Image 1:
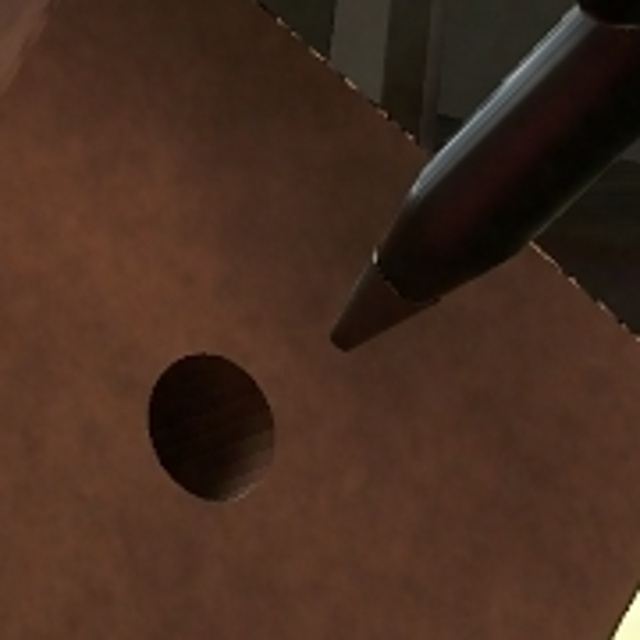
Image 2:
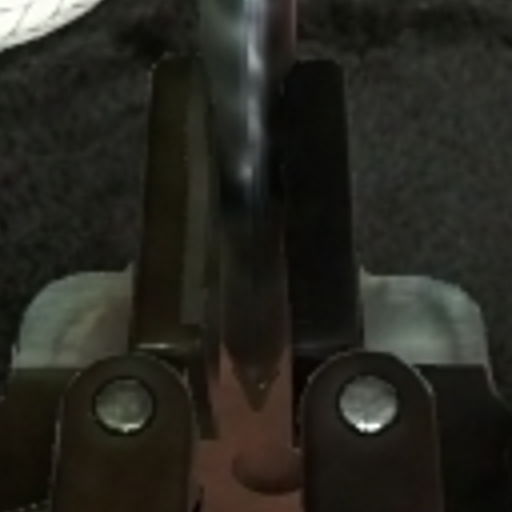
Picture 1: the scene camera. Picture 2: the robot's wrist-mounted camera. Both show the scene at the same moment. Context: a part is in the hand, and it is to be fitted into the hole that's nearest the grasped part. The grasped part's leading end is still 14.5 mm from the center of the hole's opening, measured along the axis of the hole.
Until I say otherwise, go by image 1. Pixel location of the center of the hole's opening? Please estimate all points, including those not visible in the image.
(211, 427)

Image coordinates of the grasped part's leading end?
(341, 340)

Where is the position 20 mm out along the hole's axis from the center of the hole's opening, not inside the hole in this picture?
(350, 373)

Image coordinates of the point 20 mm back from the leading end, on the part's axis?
(481, 199)

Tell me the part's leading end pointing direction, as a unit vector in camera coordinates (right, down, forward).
[-0.56, 0.52, 0.64]

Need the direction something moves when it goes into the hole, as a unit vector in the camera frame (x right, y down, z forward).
[-0.57, 0.19, 0.80]

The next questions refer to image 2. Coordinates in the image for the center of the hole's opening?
(271, 469)

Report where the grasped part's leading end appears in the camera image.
(257, 405)

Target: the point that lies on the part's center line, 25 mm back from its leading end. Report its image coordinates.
(255, 298)

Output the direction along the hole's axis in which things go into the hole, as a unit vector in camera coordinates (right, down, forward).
[-0.04, 0.92, 0.39]

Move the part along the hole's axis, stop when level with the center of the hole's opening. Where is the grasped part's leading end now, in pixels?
(248, 484)

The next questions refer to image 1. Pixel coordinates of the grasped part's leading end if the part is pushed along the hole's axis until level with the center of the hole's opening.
(240, 380)

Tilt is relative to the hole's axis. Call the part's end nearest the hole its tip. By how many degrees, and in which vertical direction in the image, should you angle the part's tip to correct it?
18° up

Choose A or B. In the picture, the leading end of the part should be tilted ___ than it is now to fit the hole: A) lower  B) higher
B

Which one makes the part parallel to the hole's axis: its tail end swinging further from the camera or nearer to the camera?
nearer

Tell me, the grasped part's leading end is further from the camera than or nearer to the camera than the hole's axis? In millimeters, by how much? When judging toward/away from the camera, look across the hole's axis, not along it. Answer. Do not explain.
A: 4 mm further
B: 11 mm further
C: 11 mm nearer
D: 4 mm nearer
A

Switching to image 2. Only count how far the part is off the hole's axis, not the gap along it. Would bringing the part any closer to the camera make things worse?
Yes

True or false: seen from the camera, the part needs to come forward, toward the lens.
False
